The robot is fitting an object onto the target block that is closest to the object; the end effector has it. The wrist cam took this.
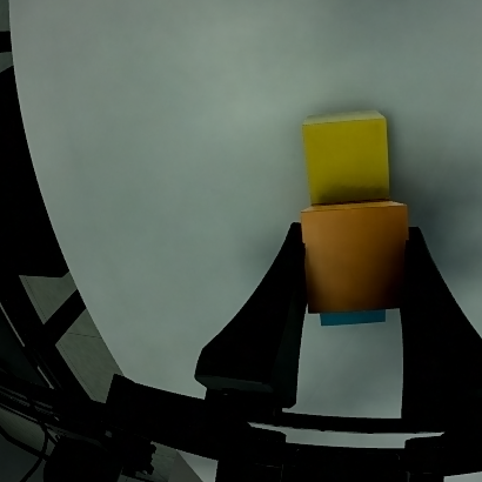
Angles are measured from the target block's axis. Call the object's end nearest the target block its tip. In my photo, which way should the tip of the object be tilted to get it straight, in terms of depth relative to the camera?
Toward the camera
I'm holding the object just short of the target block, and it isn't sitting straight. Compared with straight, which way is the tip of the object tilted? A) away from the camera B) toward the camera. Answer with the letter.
A
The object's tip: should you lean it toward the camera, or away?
toward
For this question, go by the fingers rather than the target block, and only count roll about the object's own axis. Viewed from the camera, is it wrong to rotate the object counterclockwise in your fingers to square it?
Yes
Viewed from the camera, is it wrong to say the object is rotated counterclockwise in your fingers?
No
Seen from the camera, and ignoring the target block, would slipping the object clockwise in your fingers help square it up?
Yes
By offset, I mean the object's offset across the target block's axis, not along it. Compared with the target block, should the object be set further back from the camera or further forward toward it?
Further back
